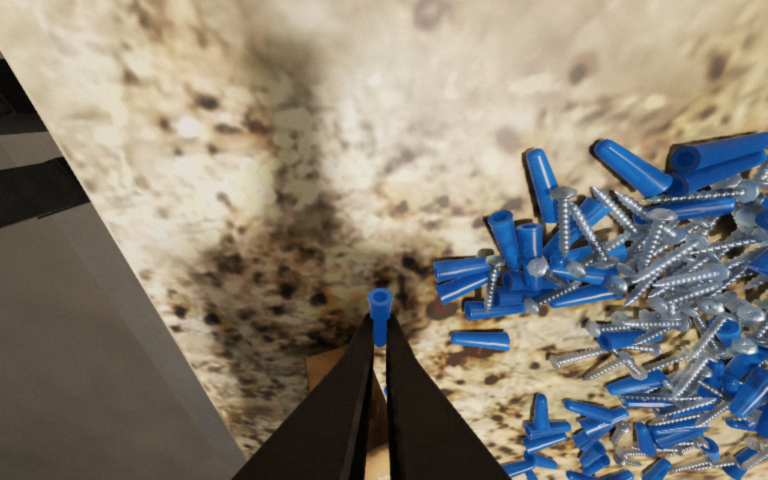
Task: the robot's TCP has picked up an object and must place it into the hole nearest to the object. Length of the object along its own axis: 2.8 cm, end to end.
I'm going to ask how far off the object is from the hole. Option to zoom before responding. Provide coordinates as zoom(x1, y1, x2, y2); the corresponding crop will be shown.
zoom(290, 240, 480, 430)
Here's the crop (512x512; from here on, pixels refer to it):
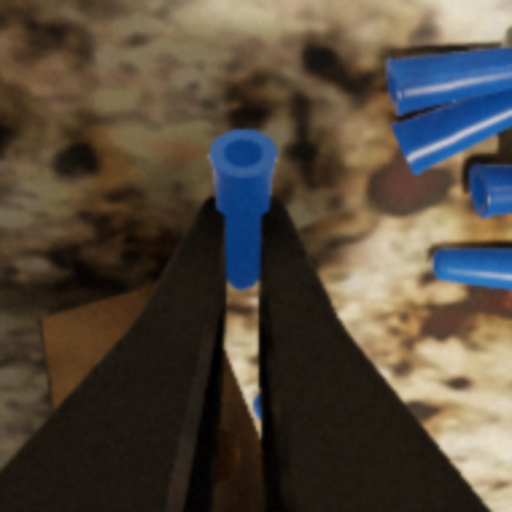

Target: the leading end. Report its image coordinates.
[242, 279]

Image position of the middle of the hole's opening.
[211, 454]

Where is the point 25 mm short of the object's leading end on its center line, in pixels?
[243, 167]

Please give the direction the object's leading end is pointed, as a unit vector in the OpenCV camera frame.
[-0.01, 0.84, 0.54]

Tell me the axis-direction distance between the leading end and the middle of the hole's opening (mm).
22.3 mm

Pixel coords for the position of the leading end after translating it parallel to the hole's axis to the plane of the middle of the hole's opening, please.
[239, 368]

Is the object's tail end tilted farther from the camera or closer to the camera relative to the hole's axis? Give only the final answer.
closer

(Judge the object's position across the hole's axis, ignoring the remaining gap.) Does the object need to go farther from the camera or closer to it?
Closer to the camera, by 14.5 mm.

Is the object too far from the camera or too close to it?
Too far from the camera, by 14.5 mm.

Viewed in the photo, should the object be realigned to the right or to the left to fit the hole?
Left

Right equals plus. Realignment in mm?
-4.4 mm
